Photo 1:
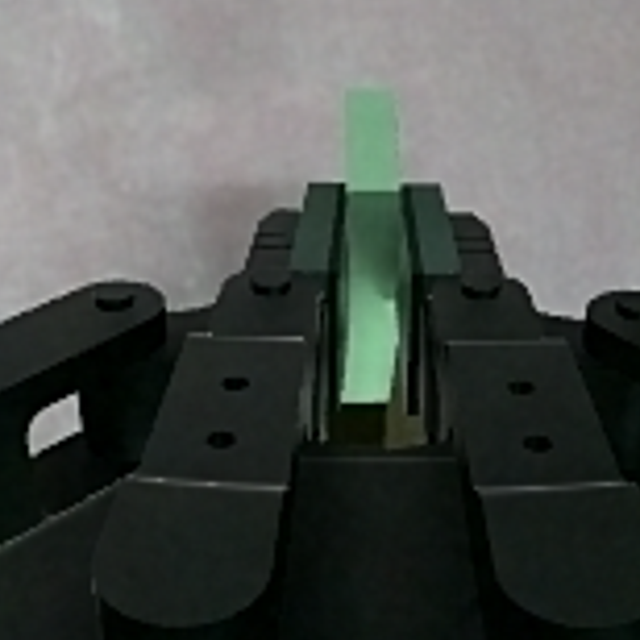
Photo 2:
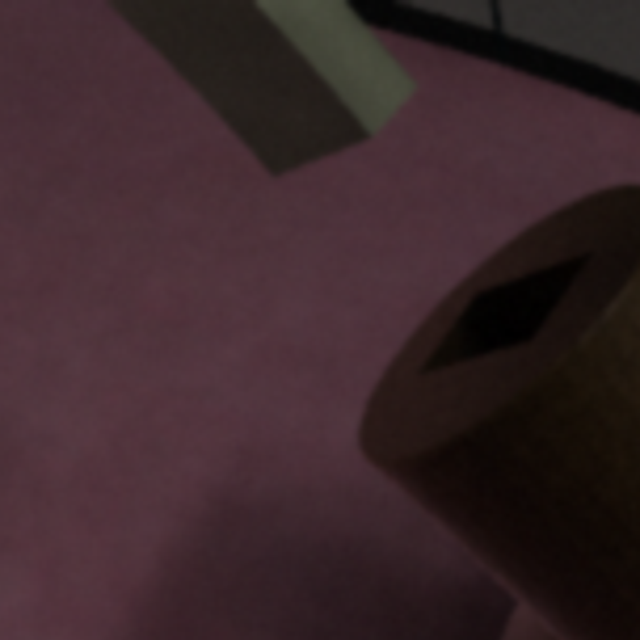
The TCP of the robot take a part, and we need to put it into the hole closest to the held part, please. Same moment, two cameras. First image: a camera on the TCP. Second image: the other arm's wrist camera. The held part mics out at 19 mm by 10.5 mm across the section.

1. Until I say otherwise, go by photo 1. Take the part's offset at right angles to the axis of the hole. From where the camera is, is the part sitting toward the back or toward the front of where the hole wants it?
front

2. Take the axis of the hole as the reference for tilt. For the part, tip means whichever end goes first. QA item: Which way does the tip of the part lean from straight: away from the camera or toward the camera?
The tip leans 8° away from the camera.

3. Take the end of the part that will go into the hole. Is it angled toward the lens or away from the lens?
Away from the lens

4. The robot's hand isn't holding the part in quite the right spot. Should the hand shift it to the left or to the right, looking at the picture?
It should shift it to the left.

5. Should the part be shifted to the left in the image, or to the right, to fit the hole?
It should be shifted to the left.

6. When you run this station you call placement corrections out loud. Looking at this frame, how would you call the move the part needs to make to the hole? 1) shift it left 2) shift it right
1
